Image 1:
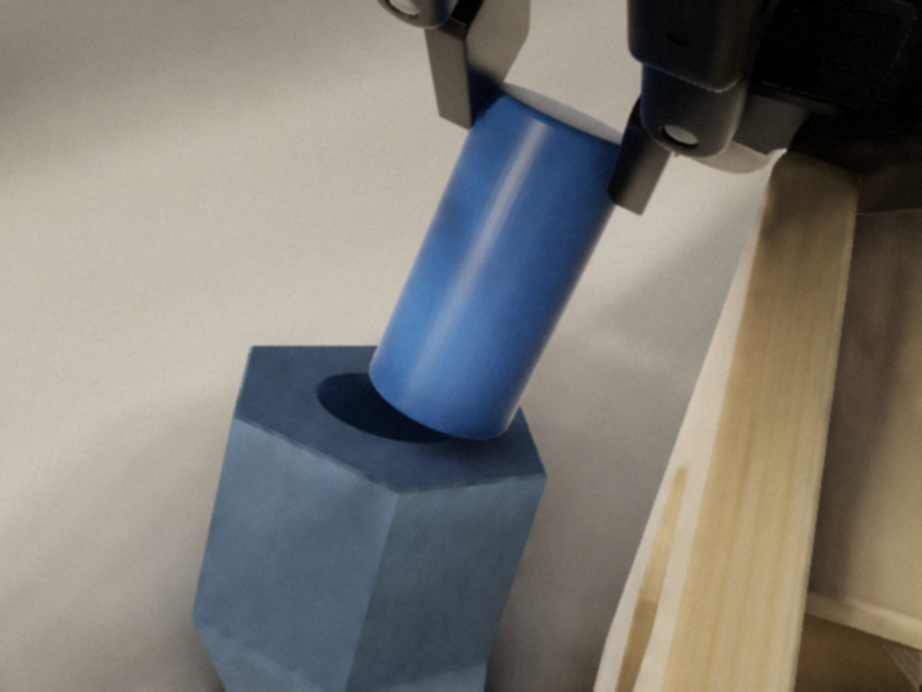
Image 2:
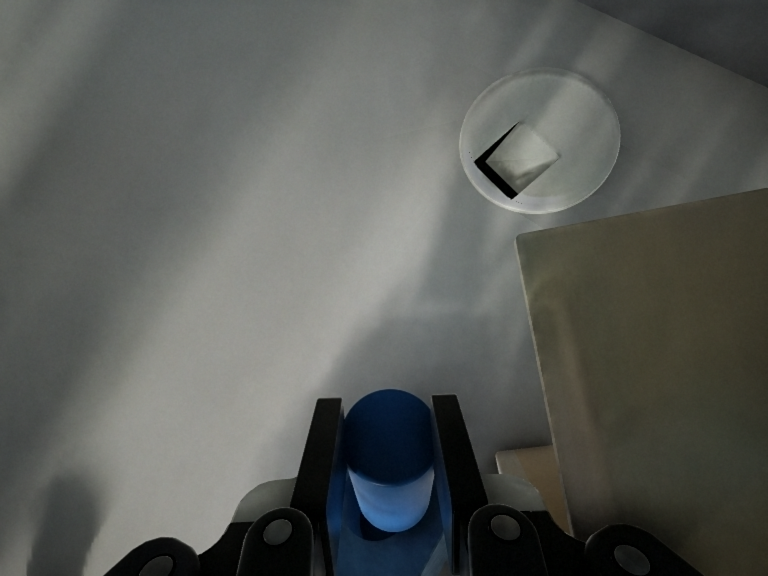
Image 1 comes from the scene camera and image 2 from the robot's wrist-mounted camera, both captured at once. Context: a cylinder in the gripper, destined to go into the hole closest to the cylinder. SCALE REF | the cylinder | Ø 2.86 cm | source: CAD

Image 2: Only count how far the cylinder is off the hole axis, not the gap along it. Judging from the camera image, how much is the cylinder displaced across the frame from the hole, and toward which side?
7.9 mm toward the right
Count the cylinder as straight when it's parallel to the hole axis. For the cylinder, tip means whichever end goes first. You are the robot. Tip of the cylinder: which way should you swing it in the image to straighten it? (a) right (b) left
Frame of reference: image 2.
a
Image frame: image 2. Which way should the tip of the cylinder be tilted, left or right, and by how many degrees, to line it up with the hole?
Right, 8 degrees
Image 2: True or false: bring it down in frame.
True
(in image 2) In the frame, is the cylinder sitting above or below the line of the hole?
Above
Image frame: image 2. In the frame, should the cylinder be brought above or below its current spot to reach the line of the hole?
Below
